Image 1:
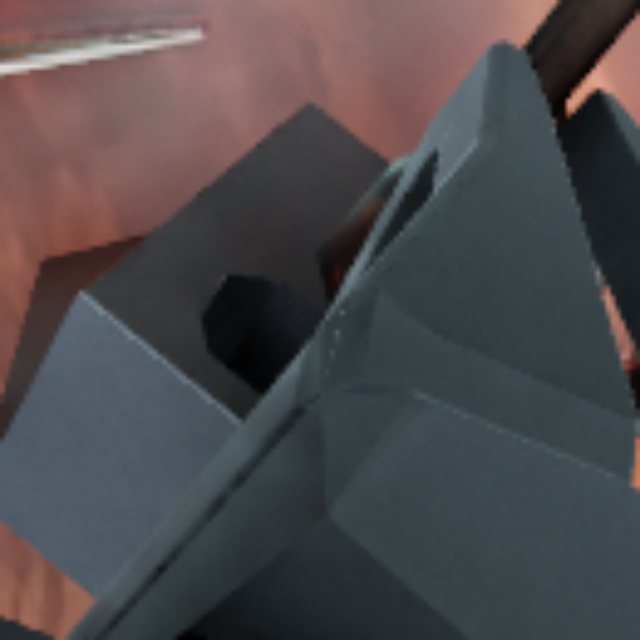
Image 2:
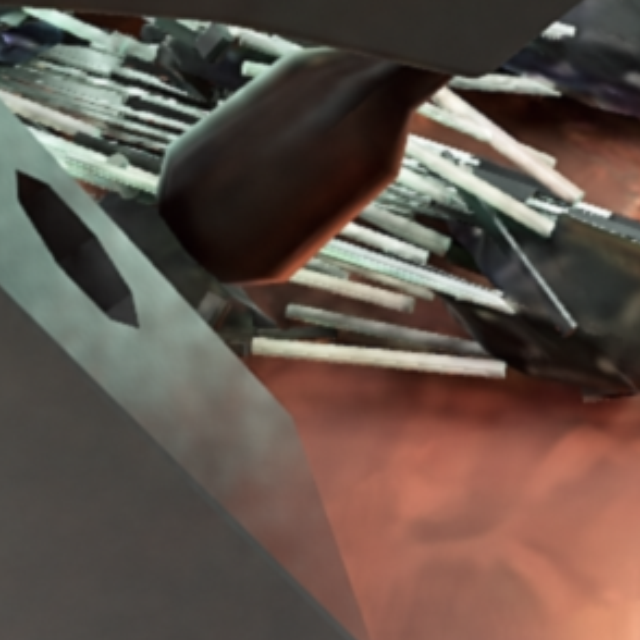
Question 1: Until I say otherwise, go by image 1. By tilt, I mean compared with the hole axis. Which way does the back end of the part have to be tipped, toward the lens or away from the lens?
Away from the lens
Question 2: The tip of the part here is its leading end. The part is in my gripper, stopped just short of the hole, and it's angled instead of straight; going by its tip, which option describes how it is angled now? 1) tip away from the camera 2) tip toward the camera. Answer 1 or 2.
1
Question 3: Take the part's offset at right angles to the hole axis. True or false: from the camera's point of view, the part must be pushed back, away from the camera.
False
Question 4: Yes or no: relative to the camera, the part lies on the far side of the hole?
Yes
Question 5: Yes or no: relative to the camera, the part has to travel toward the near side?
Yes
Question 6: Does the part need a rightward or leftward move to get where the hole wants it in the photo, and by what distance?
Leftward, 7.3 mm
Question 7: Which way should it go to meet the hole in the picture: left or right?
Left
